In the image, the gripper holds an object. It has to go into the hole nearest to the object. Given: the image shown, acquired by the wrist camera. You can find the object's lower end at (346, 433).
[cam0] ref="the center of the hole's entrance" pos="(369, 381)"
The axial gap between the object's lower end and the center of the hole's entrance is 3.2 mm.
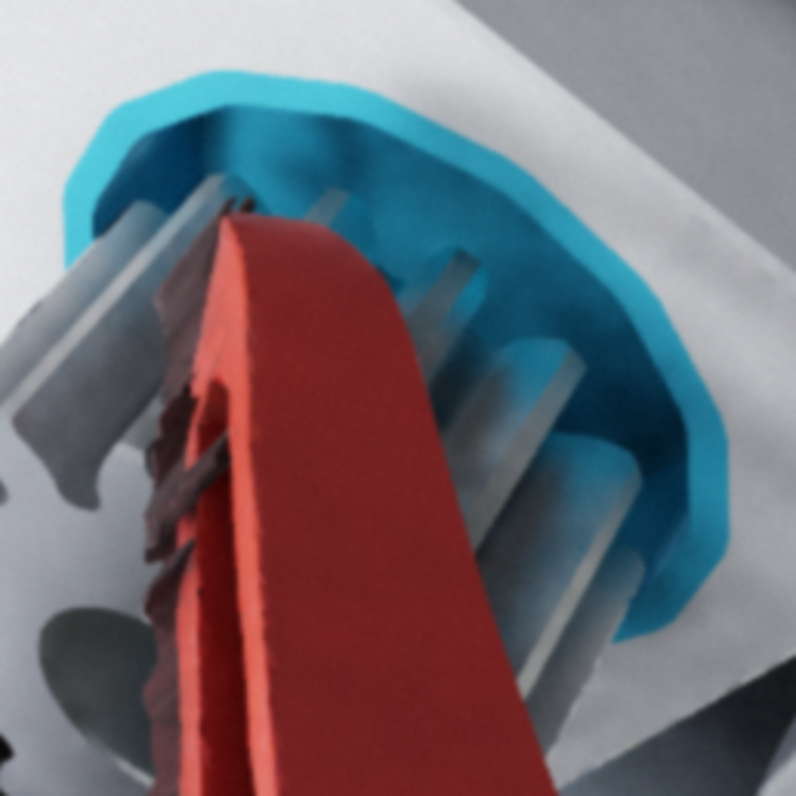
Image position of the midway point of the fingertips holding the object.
(193, 475)
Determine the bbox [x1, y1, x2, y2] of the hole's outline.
[92, 105, 689, 629]
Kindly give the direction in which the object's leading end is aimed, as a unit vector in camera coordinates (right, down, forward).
[0.51, -0.53, 0.68]
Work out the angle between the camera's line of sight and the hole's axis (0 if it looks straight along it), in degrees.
52.8°
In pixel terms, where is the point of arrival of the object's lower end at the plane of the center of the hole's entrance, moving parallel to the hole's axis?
(368, 402)
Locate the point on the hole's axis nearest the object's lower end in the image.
(347, 413)
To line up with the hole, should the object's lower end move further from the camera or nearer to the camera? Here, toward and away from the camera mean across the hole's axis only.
nearer
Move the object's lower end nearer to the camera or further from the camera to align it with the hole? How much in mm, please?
nearer, 1.9 mm
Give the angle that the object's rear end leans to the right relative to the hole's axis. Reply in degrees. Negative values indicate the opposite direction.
+0.1
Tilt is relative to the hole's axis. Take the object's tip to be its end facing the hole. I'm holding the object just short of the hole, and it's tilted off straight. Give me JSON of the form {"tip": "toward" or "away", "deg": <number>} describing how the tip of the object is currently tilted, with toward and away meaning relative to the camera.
{"tip": "away", "deg": 3.2}
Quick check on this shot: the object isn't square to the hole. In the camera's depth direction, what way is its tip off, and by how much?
Away from the camera, 3.2°
